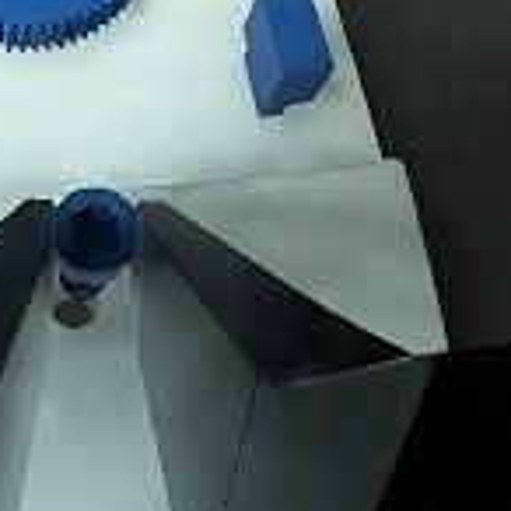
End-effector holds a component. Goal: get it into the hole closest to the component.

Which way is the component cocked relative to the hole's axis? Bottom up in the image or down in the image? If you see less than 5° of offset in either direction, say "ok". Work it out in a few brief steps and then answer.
Bottom at (81, 277)
20 mm back along its center line: (91, 245)
If it were straight, that would be at (89, 244)
The difference has a component of 0.6 px down in the image
At about 6.44 px/mm, that's 0.6 / 6.44 = 0.1 mm
Its back end leans asin(0.1 / 20) = 0° that way
=> ok
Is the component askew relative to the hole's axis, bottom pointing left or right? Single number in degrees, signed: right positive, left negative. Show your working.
Bottom at (81, 277)
20 mm back along its center line: (91, 245)
If it were straight, that would be at (89, 244)
The difference has a component of 1.3 px right
At about 6.78 px/mm, that's 1.3 / 6.78 = 0.2 mm
Its back end leans asin(0.2 / 20) = 1° that way, so its bottom points left
=> -1
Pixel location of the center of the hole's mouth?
(74, 305)
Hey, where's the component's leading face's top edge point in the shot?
(81, 254)
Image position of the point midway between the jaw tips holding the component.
(83, 234)
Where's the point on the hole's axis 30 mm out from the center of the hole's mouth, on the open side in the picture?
(83, 265)
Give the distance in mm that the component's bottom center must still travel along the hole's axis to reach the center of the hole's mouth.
Can't tell exactly when looking along the axis: about 11 to 27 mm. A side view would help.
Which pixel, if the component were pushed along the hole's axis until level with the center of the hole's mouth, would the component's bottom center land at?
(77, 296)
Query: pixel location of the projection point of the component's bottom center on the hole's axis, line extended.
(78, 286)
